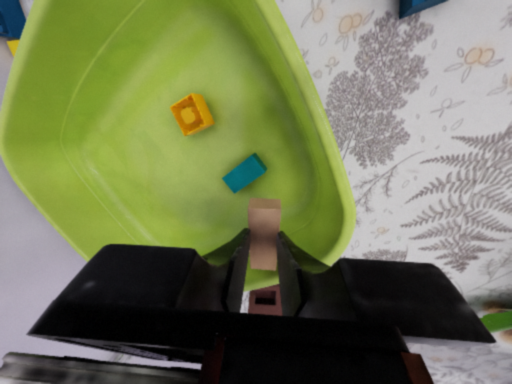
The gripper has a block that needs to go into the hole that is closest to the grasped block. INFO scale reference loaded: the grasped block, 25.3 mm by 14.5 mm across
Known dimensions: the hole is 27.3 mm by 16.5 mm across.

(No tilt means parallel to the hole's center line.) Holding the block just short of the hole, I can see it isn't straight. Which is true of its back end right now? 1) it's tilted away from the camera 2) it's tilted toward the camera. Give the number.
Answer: 1
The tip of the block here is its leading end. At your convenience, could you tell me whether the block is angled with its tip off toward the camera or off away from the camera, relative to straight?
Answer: Toward
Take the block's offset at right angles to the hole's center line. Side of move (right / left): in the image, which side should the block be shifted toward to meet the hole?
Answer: Right
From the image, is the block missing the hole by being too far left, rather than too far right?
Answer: Yes
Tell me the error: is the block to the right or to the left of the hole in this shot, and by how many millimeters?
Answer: To the left, 3.1 millimeters
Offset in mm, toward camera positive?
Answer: -5.2 mm
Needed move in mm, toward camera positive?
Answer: 5.2 mm
